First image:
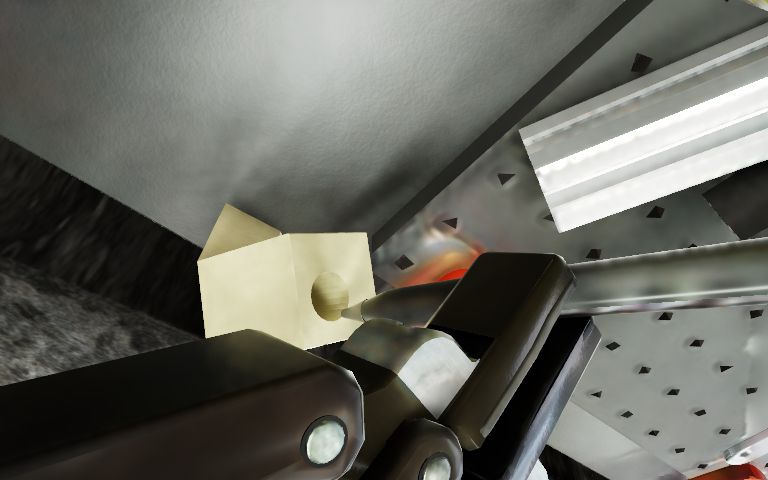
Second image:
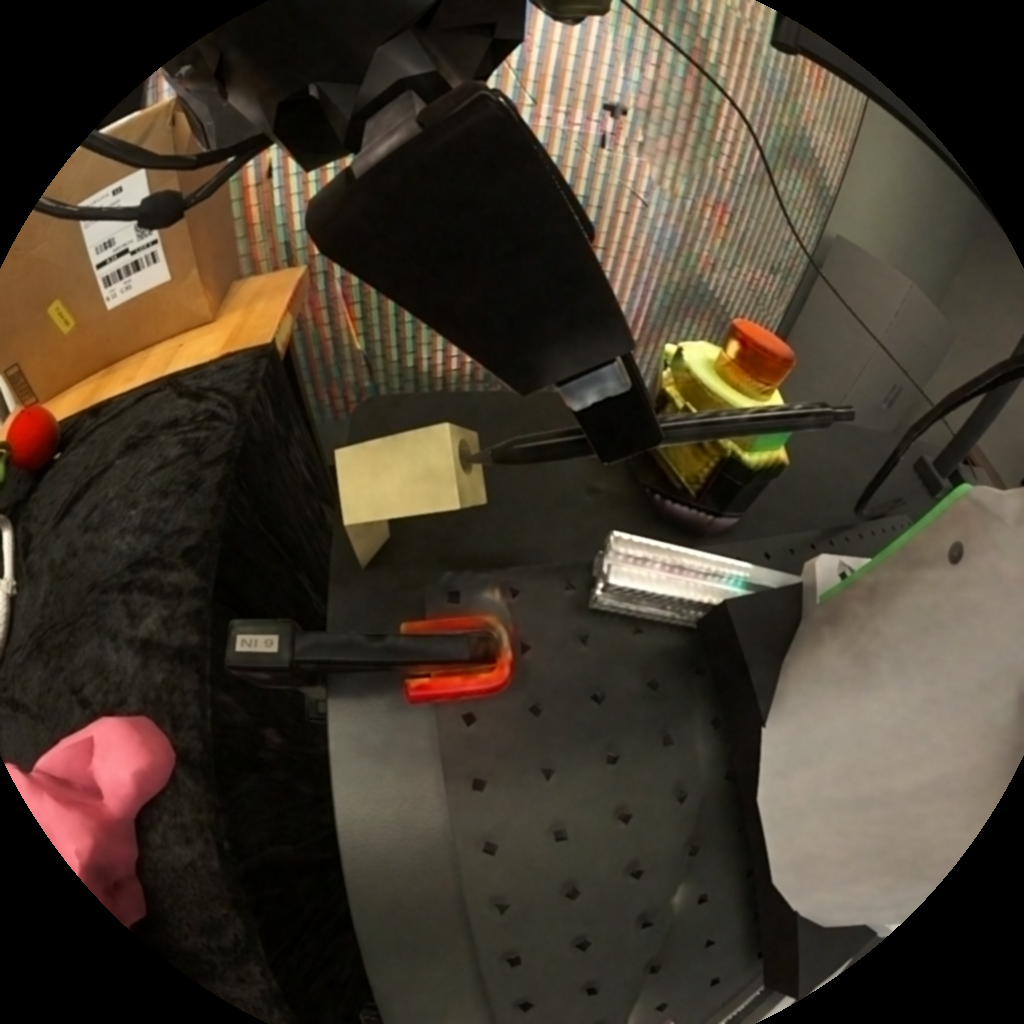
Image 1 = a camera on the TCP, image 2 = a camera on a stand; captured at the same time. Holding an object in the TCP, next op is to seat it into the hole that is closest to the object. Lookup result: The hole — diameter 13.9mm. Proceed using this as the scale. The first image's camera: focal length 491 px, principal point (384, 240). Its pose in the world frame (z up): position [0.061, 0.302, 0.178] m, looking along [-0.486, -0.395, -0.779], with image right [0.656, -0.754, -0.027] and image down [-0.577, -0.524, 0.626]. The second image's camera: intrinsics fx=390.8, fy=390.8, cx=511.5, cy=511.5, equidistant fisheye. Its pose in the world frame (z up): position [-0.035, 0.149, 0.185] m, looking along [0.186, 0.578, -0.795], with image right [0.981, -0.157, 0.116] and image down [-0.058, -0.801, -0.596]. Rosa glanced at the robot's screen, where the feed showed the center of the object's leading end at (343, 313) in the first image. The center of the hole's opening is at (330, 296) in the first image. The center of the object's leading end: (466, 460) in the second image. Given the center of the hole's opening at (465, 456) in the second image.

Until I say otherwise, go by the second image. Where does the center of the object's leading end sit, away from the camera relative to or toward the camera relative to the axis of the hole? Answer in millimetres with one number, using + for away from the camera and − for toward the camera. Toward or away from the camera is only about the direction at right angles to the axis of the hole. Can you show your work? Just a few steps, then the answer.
The second image: leading end at (466, 460), hole at (465, 456)
The first image: leading end at (343, 313), hole at (330, 296)
Let g be the gap along the axis, d the offset away from the second image's camera, and s the offset downward in the second image
s ≈ 1.3 mm
In the second image it looks 0.2 mm out along the axis: 0.94 g + 0.34 d = 0.2
In the first image it looks 5.3 mm across the axis (down is positive): -0.99 d - 0.1 s = 5.3
Solving: g = 2.2 mm, d = -5.5 mm
Answer: -5.5
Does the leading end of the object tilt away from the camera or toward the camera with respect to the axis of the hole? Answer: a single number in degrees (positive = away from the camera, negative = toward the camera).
1
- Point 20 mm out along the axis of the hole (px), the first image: (383, 288)
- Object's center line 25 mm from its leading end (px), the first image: (413, 306)
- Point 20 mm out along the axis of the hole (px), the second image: (517, 447)
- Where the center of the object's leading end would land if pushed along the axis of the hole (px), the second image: (461, 461)
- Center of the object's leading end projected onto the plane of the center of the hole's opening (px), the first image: (338, 314)
